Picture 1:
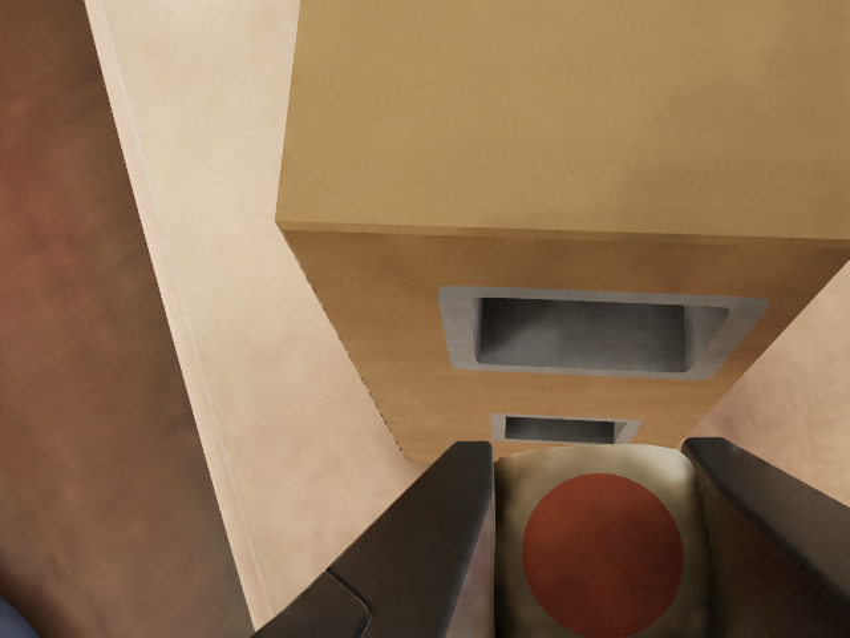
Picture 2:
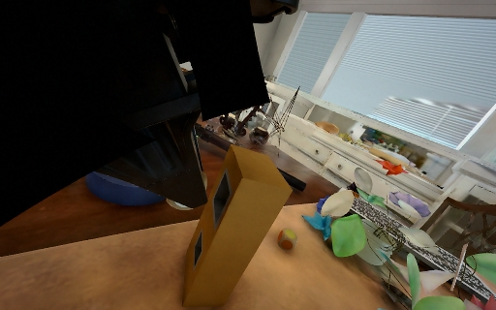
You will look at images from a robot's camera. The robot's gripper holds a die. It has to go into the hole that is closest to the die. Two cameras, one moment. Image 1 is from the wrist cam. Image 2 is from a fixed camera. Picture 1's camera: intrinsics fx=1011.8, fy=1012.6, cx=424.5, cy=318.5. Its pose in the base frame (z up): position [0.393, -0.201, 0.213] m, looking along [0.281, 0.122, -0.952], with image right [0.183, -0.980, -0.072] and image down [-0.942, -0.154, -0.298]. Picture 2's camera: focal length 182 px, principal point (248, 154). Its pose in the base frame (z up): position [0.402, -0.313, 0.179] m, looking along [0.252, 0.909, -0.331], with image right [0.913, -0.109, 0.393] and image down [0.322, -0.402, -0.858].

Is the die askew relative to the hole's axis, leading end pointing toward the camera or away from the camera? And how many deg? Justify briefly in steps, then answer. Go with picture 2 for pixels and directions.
If it were straight, the die would be seen about 80° from end-on
It's seen about 76° from end-on
Its tail end leans 80 - 76 = 4° toward the camera, so its leading end points away from the camera
Final answer: 4 degrees away
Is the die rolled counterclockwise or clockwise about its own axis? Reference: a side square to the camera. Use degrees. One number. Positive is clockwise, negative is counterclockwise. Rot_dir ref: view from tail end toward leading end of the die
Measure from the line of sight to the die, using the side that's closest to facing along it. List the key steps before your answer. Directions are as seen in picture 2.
Across its leading end, its midline runs from (198, 201) to (207, 176)
Square to the camera, that would run from (199, 205) to (205, 174)
So it's rolled about 36° clockwise
Final answer: 36
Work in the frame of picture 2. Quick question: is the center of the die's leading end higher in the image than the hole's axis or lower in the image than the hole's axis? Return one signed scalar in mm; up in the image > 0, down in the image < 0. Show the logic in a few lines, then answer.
Leading end at (202, 189), hole at (220, 196)
Gap along the axis ≈ 14.1 mm
Pushed straight in, it lands at (222, 193)
Its miss has a component of 3.6 px up in the image
Scale that way ≈ 1.44 px/mm
Offset = 3.6 / 1.44 = 2.5 mm
Final answer: 2.5
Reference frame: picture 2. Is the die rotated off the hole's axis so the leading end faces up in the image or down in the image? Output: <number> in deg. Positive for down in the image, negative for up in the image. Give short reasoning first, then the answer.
Leading end at (202, 189)
10 mm back along its center line: (187, 187)
If it were straight, that would be at (187, 186)
The difference has a component of 1.0 px down in the image
At about 1.55 px/mm, that's 1.0 / 1.55 = 0.6 mm
Its tail end leans asin(0.6 / 10) = 3° that way, so its leading end points up in the image
Final answer: -3
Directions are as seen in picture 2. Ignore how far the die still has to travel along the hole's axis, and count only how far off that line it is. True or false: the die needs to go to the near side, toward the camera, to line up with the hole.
False
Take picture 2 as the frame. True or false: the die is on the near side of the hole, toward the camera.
True
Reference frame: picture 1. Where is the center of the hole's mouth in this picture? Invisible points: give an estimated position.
(589, 338)
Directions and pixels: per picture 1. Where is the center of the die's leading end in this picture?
(584, 458)
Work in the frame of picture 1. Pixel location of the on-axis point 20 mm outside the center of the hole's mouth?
(586, 518)
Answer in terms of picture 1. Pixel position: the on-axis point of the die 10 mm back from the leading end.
(592, 555)
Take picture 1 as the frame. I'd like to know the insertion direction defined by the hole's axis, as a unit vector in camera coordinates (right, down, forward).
[0.07, -0.95, 0.29]
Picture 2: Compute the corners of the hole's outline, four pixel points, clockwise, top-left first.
(225, 171), (230, 193), (215, 224), (213, 199)
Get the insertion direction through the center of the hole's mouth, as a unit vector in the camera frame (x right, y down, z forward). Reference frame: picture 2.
[0.89, 0.27, 0.36]
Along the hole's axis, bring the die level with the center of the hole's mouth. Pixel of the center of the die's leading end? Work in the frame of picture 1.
(587, 331)
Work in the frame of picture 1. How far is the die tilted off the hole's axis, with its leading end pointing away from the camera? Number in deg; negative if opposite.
-1
